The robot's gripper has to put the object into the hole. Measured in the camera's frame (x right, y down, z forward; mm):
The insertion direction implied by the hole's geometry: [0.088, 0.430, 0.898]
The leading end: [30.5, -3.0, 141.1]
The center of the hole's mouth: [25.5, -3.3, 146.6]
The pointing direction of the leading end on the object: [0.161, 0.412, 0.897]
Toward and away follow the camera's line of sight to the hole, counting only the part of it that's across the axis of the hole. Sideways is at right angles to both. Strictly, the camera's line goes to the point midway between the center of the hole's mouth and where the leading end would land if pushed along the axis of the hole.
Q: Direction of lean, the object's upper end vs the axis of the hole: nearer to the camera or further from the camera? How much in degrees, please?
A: nearer, 2°

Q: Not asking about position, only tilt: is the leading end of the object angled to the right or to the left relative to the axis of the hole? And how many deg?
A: right, 4°

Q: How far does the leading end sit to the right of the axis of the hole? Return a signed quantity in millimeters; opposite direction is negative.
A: 5.8

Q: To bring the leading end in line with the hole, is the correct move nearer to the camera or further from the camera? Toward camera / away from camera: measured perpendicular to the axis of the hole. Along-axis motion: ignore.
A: further
